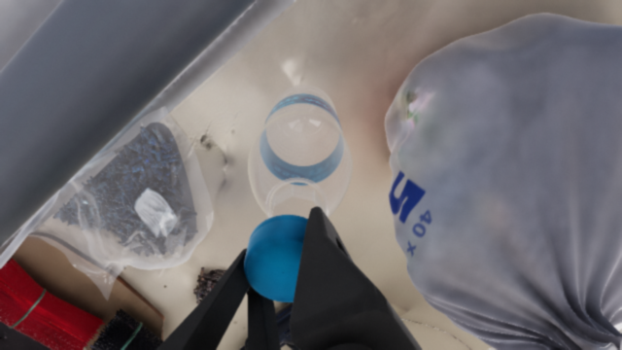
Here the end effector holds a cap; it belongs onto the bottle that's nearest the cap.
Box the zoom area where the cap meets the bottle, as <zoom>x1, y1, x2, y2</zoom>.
<zoom>200, 140, 350, 290</zoom>
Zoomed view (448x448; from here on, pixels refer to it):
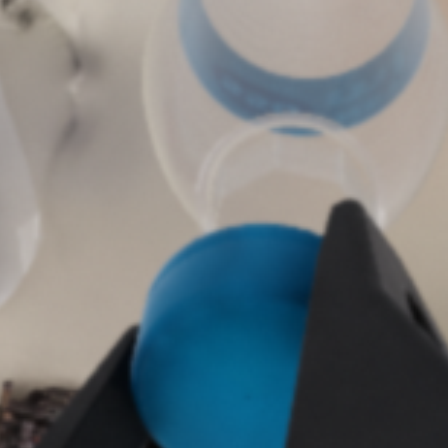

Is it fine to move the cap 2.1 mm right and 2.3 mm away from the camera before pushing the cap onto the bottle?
Not yet. That move goes the wrong way. Swing the cap's rear end 6° towards the camera, pivoting on its leading end. Move the cap 2.1 mm right and 2.3 mm towards the camera. Then guide it straight on.

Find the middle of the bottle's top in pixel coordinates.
(288, 242)

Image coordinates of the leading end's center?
(266, 323)

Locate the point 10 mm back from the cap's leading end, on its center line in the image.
(261, 373)

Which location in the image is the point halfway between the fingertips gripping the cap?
(262, 293)

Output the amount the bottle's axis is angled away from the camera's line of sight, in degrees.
28°

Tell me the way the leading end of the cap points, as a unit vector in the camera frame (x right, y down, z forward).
[0.01, -0.46, 0.89]

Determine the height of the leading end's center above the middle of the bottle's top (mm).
19.2 mm

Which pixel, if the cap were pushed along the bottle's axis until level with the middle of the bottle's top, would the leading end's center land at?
(273, 254)
